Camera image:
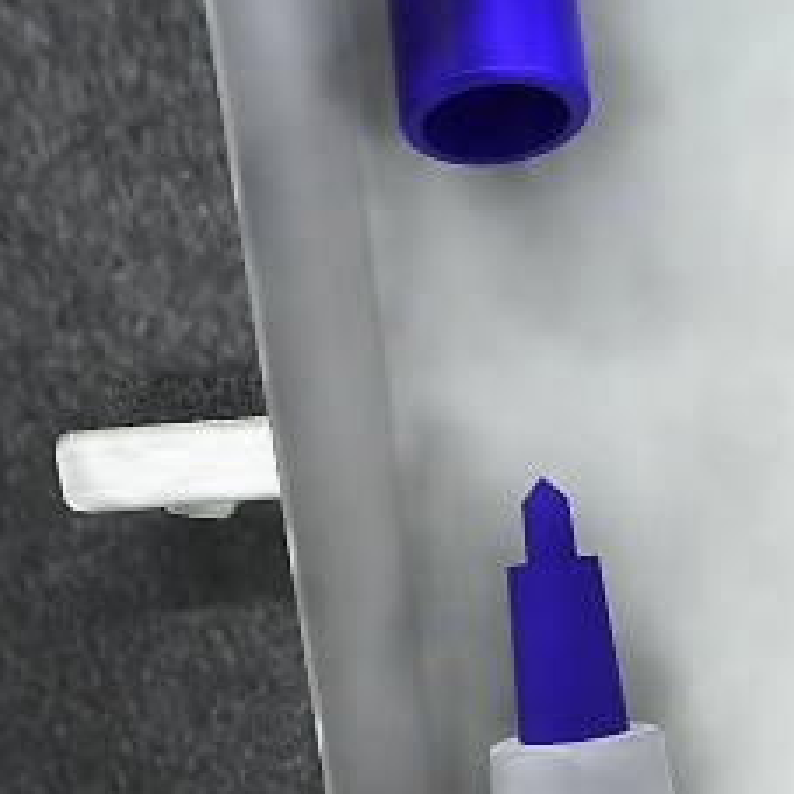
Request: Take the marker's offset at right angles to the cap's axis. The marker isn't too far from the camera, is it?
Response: No, it isn't.
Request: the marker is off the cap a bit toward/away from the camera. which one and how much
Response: toward, 1.9 mm
